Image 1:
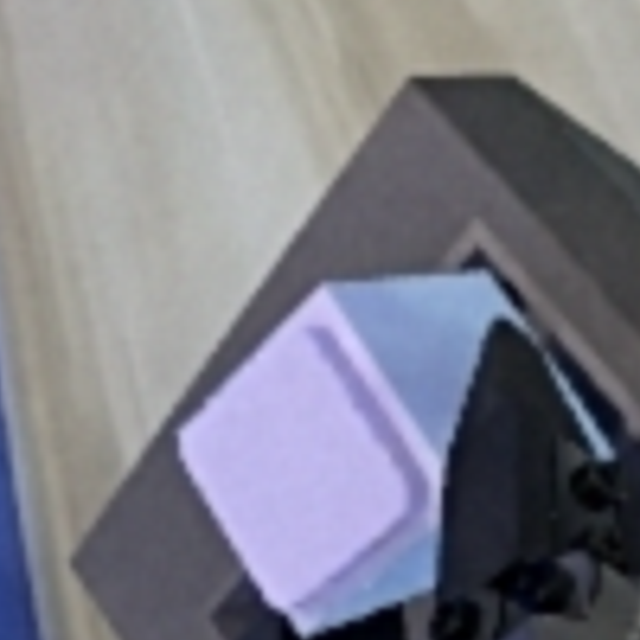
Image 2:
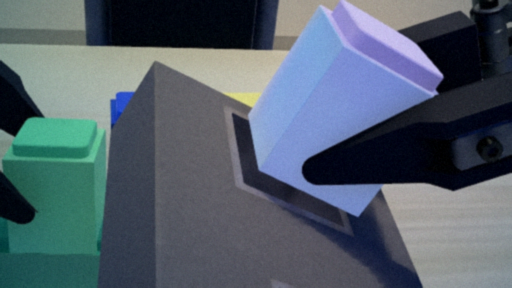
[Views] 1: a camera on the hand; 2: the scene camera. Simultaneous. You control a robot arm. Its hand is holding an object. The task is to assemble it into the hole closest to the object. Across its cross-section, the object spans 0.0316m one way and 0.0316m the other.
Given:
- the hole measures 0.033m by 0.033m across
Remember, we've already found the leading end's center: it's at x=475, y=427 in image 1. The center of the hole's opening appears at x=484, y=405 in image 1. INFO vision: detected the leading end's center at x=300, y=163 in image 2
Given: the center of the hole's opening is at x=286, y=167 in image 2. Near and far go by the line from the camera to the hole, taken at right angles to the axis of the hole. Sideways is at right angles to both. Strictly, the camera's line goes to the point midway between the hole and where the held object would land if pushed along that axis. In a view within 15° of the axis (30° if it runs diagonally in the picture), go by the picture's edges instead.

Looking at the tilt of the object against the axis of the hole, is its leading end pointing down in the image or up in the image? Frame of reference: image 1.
down
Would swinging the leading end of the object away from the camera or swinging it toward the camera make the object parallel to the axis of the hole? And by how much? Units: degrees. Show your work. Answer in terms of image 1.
Leading end at x=475, y=427
30 mm back along its center line: x=351, y=457
If it were straight, that would be at x=342, y=474
The difference has a component of 12.9 px toward the camera
At about 5.96 px/mm, that's 12.9 / 5.96 = 2.2 mm
Its tail end leans asin(2.2 / 30) = 4° that way, so its leading end points away from the camera
So: toward, 4°
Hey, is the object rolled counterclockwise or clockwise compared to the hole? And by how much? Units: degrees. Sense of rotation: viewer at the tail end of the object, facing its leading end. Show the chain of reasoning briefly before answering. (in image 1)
Across its leading end, its midline runs from x=416, y=338 to x=536, y=519
Matched to the hole, that would run from x=410, y=344 to x=543, y=513
So it's rolled about 5° clockwise
So: clockwise, 5°
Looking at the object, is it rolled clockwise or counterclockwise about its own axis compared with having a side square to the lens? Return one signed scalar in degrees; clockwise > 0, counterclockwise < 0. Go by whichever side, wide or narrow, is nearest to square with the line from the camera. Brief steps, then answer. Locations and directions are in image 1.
Across its leading end, its midline runs from x=416, y=338 to x=536, y=519
Square to the camera, that would run from x=449, y=318 to x=501, y=535
So it's rolled about 23° counterclockwise
So: -23
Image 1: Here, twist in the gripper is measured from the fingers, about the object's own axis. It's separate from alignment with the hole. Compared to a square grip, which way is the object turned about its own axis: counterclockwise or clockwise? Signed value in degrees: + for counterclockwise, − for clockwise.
-1
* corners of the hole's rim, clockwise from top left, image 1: x=478, y=243, x=627, y=420, x=489, y=561, x=357, y=393
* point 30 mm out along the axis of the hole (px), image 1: x=354, y=449
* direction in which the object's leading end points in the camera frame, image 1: [0.61, -0.10, 0.79]
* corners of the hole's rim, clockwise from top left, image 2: x=231, y=112, x=320, y=154, x=344, y=227, x=243, y=183
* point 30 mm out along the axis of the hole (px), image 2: x=350, y=88
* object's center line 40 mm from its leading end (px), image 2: x=384, y=46
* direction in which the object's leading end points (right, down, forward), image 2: [-0.52, 0.77, 0.37]
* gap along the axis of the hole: 3.6 mm
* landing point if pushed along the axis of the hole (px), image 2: x=293, y=172
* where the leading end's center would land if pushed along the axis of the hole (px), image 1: x=489, y=422
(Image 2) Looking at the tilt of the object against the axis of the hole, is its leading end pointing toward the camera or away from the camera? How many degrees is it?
toward, 4°
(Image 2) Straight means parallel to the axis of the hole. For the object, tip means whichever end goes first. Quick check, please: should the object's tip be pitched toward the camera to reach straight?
No
